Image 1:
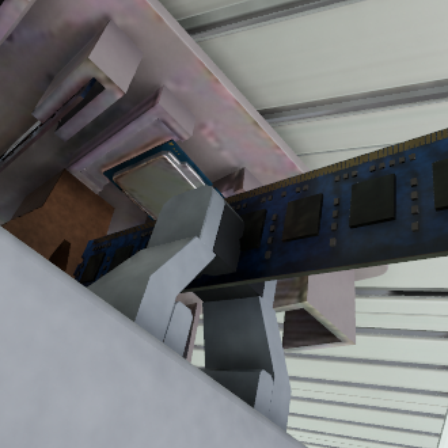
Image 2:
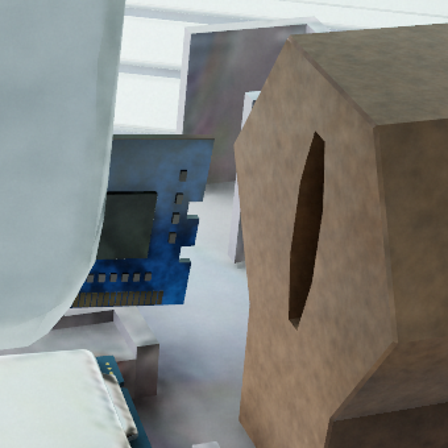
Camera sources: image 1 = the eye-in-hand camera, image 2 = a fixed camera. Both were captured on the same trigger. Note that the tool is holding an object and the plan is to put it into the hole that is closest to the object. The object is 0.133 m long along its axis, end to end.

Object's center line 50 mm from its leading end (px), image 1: (172, 251)
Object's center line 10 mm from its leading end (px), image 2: (137, 222)
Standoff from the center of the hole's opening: 19.5 mm
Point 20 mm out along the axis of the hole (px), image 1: (80, 263)
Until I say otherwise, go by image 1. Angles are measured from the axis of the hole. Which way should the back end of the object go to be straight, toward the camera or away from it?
Away from the camera, by 2°.
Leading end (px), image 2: (197, 222)
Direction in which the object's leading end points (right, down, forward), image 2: [0.94, -0.03, 0.34]
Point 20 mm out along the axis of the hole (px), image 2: (191, 248)
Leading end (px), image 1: (75, 273)
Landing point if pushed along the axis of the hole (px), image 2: (309, 208)
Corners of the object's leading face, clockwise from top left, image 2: (211, 135), (214, 139), (183, 303), (181, 299)
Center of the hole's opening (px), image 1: (52, 275)
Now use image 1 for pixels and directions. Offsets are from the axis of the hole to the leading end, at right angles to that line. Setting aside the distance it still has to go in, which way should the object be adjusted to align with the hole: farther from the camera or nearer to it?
Farther
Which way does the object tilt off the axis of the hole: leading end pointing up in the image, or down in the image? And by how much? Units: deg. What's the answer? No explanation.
Up, 5°
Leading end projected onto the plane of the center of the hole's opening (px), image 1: (48, 284)
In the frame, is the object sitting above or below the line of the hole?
Below
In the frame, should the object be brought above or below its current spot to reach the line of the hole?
Above
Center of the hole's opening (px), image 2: (305, 234)
